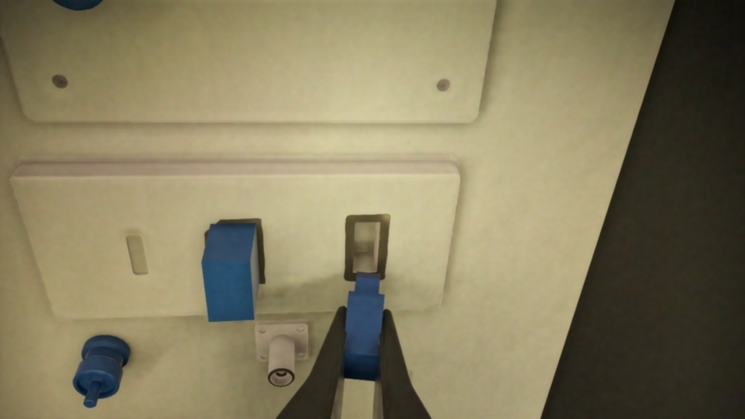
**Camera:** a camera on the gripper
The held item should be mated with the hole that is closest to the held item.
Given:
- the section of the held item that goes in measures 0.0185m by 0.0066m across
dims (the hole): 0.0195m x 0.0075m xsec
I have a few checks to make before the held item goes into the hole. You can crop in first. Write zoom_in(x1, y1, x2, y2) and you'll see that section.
zoom_in(280, 180, 510, 410)
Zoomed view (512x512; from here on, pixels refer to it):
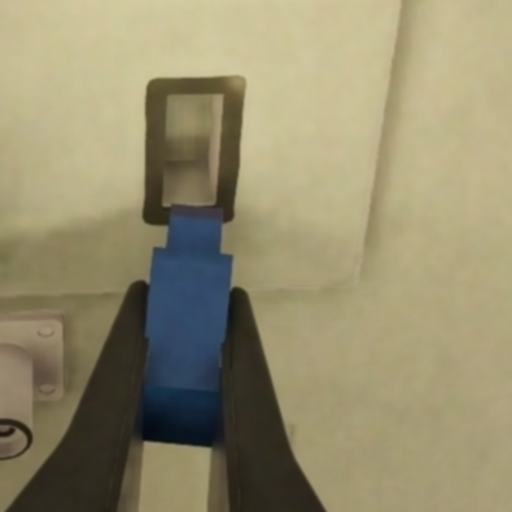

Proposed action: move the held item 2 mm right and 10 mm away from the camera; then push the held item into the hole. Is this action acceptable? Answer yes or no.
No. That move goes the wrong way. Swing the held item's tail end 9 degrees right, pivoting on its leading end. Shift the held item 2 mm right and 10 mm toward the camera. Then slide it straight in.

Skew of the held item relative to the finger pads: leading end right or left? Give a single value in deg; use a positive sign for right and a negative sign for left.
1

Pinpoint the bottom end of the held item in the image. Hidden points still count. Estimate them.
[191, 259]

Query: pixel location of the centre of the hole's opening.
[192, 154]

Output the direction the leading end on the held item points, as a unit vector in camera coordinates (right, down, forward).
[0.06, -0.58, 0.81]

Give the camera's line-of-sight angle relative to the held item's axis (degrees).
44 degrees

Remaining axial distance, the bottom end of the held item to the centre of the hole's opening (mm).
9 mm

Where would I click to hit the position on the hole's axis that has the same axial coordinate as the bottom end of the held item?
[199, 201]

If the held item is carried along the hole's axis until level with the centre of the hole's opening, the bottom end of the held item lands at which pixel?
[185, 211]
